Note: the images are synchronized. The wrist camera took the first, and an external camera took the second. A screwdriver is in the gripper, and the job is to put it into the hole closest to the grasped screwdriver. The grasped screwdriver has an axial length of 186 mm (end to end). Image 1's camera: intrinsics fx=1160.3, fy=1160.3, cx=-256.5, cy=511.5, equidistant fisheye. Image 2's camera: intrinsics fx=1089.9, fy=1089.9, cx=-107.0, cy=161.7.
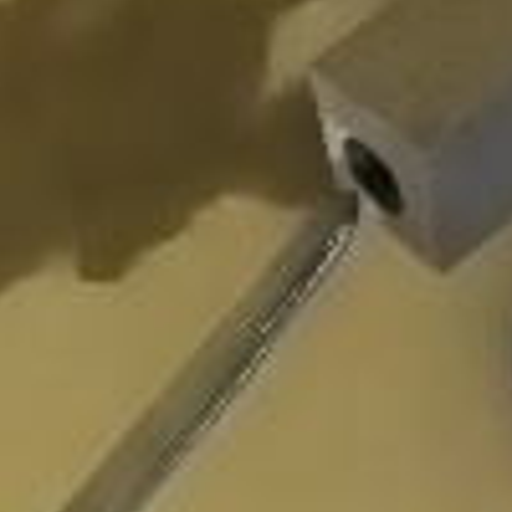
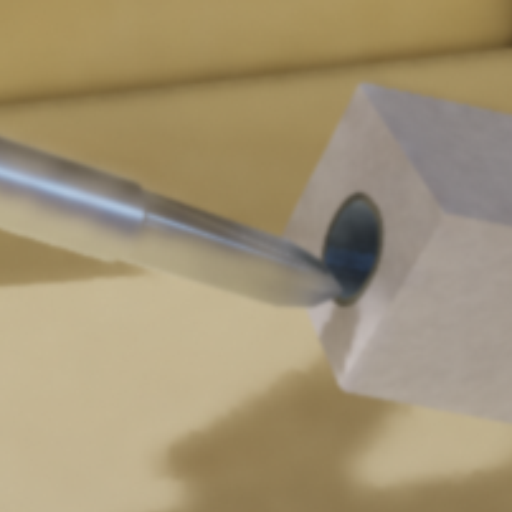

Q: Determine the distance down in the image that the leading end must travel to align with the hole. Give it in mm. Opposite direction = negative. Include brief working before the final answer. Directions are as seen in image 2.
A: Leading end at (338, 290), hole at (350, 249)
Gap along the axis ≈ 1.3 mm
Pushed straight in, it lands at (352, 293)
Its miss has a component of 43.0 px down in the image
Scale that way ≈ 11.61 px/mm
Offset = 43.0 / 11.61 = 3.7 mm
=> -3.7
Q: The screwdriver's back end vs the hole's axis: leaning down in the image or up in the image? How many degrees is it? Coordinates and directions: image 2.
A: up, 6°
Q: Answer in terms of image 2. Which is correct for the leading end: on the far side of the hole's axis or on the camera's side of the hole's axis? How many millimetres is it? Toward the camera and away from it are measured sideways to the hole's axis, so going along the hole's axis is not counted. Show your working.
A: Image 2: leading end at (338, 290), hole at (350, 249)
Image 1: leading end at (356, 193), hole at (373, 176)
Let g be the gap along the axis, d the offset away from image 2's camera, and s the offset downward in image 2
s ≈ 3.7 mm
In image 2 it looks 0.3 mm out along the axis: 0.88 g + 0.47 d - 0.01 s = 0.3
In image 1 it looks 0.3 mm across the axis (down is positive): -0.94 d - 0.35 s = 0.3
Solving: g = 1.3 mm, d = -1.7 mm
=> camera's side, 1.7 mm
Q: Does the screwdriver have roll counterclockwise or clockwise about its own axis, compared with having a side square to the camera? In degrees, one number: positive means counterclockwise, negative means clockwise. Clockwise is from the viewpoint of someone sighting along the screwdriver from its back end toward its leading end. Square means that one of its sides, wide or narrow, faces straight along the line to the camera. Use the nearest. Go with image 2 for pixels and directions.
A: -28
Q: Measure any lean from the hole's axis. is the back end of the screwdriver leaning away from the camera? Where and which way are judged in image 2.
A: no
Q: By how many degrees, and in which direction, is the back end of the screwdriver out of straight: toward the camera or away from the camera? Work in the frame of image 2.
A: 12°, toward the camera
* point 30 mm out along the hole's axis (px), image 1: (171, 328)
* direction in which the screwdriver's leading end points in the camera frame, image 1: [0.64, -0.75, -0.17]
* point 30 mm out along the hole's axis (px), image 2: (17, 181)
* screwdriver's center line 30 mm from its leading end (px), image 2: (29, 191)
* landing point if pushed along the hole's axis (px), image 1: (364, 187)
